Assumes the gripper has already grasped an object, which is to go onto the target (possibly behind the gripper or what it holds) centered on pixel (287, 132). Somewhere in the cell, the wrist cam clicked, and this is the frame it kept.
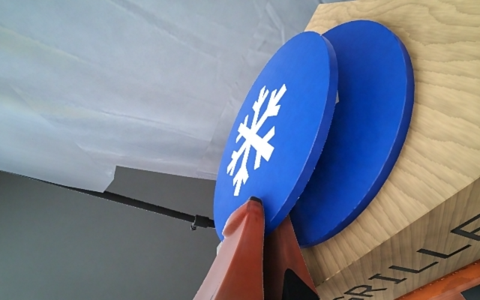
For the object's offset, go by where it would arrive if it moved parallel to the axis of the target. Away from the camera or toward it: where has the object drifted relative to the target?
Away from it
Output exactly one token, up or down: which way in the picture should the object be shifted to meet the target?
up
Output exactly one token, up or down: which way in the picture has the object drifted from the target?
down
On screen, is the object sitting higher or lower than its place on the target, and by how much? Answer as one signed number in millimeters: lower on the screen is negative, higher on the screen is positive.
-12.3 mm
